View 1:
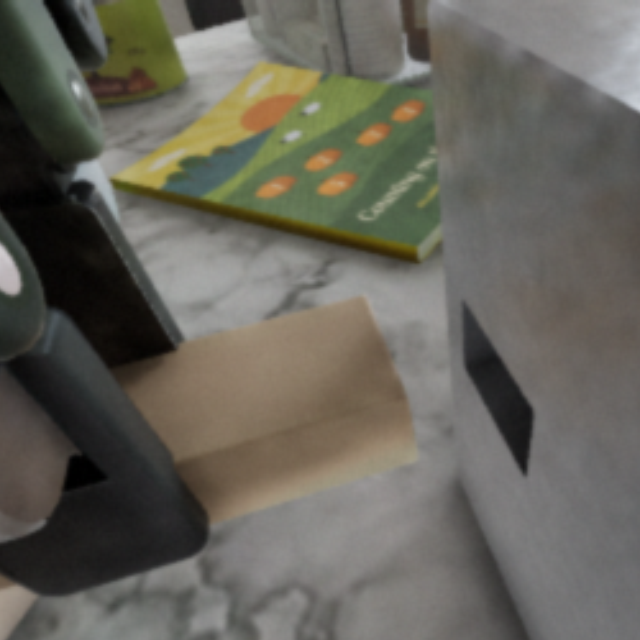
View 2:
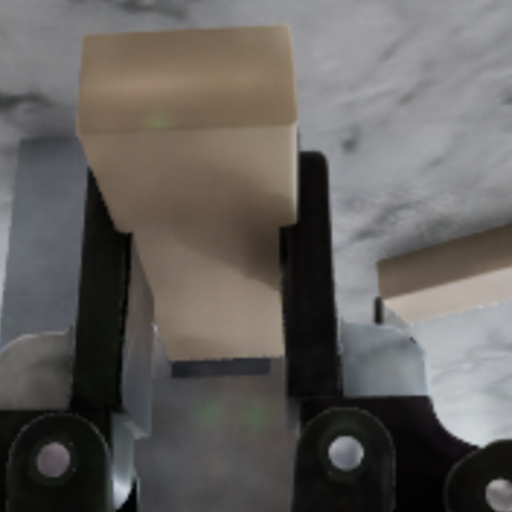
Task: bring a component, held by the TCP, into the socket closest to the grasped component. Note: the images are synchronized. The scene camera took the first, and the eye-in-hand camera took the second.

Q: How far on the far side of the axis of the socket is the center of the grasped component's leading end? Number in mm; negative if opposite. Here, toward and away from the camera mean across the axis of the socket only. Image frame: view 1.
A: 2.7
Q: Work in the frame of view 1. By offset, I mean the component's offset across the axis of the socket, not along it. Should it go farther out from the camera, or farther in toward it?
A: Farther in toward the camera, 2.7 mm.
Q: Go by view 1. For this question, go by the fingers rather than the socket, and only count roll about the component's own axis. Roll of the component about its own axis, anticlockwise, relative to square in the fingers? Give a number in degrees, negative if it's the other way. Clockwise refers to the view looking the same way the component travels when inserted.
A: 2
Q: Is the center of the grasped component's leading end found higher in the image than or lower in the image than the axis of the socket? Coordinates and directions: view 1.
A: Higher
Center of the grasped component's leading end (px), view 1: (392, 374)
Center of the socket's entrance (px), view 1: (492, 384)
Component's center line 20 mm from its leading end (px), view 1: (265, 410)
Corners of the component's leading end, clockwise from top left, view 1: (366, 291), (409, 397), (420, 462), (380, 357)
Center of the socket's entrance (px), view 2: (208, 342)
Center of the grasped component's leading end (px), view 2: (231, 325)
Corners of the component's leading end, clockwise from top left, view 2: (169, 295), (292, 289), (296, 356), (168, 362)
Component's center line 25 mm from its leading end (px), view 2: (221, 269)
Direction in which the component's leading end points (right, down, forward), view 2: [0.02, 0.41, 0.91]
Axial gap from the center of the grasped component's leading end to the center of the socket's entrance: 14.3 mm
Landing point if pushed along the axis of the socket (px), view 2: (236, 350)
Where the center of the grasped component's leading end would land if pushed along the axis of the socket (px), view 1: (478, 349)
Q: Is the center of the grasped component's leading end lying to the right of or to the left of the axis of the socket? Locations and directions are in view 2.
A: Right
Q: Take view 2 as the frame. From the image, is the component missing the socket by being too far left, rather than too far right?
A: No
